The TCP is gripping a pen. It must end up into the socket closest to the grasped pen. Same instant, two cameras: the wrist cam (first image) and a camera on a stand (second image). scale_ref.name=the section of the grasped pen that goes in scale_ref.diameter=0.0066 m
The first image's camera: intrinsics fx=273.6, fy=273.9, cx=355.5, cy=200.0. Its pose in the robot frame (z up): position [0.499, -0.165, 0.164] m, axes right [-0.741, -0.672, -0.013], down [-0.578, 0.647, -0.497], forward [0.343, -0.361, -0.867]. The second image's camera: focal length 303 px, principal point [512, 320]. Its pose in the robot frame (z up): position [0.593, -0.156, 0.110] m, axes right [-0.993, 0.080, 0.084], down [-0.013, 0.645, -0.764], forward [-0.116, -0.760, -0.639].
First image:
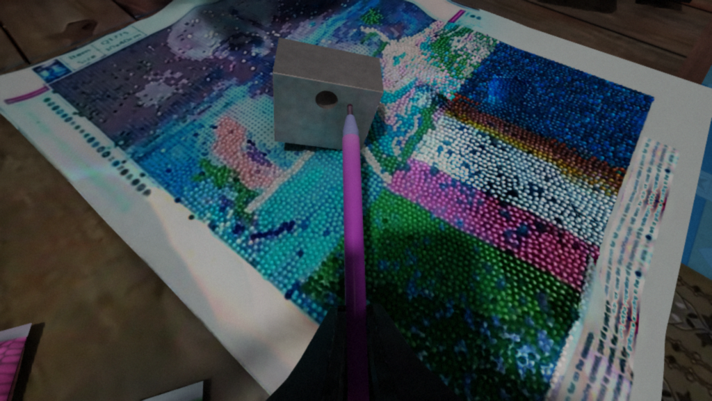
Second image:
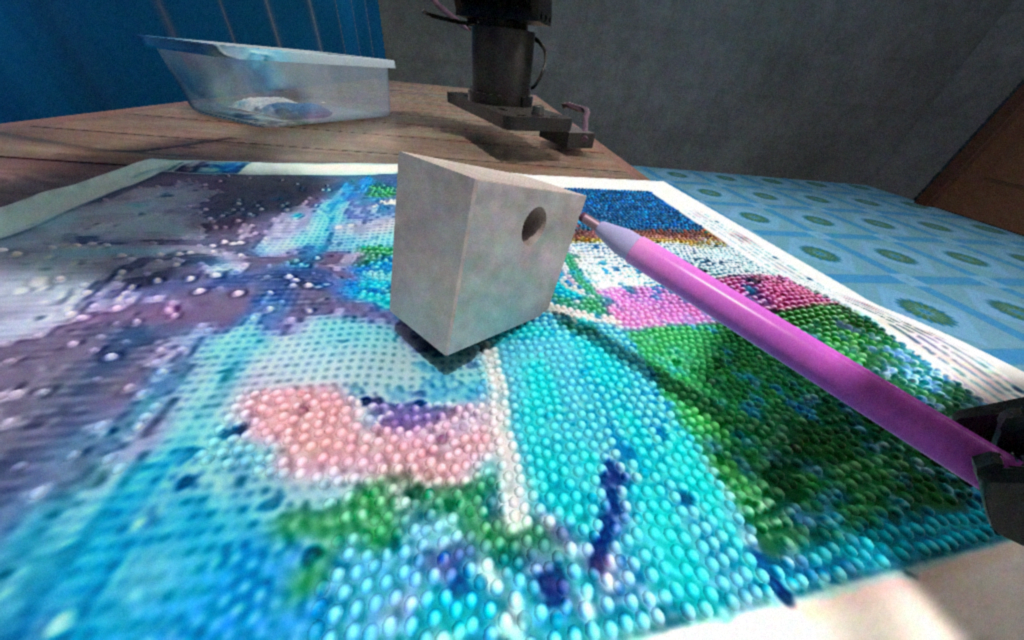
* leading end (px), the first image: [349, 105]
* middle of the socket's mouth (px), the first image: [326, 100]
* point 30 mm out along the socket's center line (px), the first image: [325, 151]
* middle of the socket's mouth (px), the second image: [534, 227]
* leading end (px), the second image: [581, 216]
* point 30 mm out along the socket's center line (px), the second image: [644, 273]
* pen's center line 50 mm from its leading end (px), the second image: [771, 334]
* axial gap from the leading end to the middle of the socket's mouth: 0.71 cm
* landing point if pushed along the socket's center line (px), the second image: [559, 208]
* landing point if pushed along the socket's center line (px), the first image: [349, 94]
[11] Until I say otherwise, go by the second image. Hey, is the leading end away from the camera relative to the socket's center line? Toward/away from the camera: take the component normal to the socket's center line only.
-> yes
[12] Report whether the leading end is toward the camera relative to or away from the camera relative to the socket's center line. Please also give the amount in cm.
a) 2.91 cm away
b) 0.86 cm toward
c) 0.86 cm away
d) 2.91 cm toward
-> c
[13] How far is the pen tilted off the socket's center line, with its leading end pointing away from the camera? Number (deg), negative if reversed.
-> -4
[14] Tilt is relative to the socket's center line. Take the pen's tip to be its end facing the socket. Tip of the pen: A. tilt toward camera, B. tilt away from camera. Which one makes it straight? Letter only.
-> B
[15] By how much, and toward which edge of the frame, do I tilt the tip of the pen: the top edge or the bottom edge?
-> 10° toward the bottom edge
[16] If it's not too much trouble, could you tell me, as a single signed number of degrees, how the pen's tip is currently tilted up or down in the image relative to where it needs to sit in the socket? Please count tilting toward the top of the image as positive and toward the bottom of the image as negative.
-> +10°
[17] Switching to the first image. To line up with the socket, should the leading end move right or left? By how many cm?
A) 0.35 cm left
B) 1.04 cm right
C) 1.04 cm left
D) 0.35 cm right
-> C
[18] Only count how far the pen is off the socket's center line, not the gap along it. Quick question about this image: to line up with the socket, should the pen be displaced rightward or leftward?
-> It should be displaced leftward.
